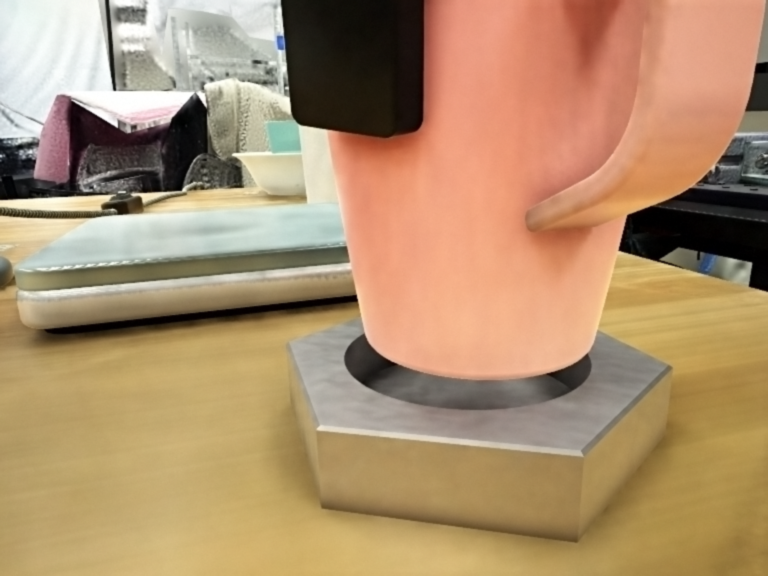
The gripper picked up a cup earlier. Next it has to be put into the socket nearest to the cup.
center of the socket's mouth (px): [463, 352]
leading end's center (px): [475, 335]
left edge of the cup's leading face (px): [367, 332]
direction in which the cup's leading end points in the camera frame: [0.03, 0.96, 0.27]
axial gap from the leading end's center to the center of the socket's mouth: 6.5 mm
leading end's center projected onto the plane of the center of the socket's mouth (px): [475, 363]
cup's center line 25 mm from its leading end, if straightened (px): [477, 219]

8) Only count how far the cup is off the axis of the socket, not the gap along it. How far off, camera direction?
6.4 mm too close to the camera.

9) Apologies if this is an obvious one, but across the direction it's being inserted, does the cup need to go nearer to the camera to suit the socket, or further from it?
further
